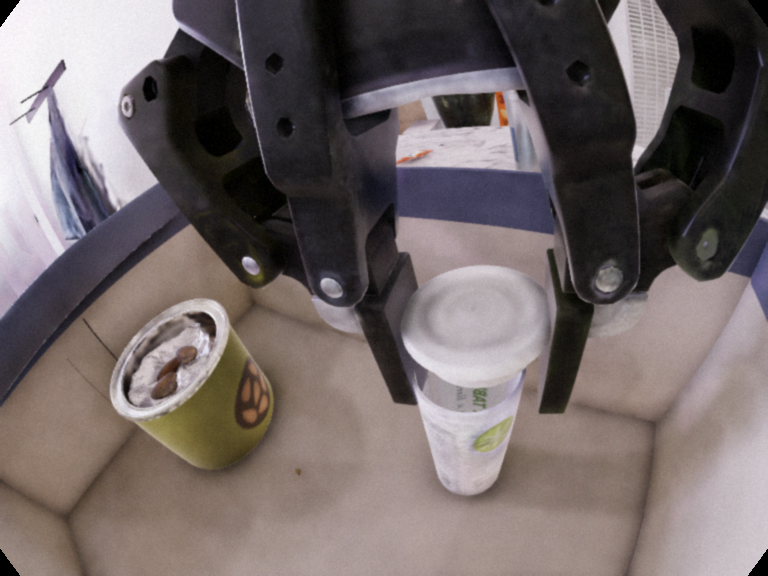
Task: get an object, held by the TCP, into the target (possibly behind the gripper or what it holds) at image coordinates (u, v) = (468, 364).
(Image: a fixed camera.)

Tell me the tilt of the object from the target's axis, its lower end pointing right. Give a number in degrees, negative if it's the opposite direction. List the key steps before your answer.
Lower end at (479, 341)
10 mm back along its center line: (476, 311)
If it were straight, that would be at (478, 312)
The difference has a component of 2.4 px left
At about 4.45 px/mm, that's 2.4 / 4.45 = 0.5 mm
Its top leans asin(0.5 / 10) = 3° that way, so its lower end points right
So: 3

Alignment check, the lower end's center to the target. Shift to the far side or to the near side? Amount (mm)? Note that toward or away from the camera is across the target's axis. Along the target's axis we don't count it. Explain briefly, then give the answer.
Lower end at (479, 341), target at (468, 364)
Gap along the axis ≈ 6.4 mm
Pushed straight in, it lands at (479, 357)
Its miss has a component of 6.4 px to the far side
Scale that way ≈ 3.1 px/mm
Offset = 6.4 / 3.1 = 2.1 mm
So: Near side, 2.1 mm

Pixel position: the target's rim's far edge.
(468, 324)

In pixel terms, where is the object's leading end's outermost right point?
(534, 336)

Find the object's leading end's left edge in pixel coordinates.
(424, 345)

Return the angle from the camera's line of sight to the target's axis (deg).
36°
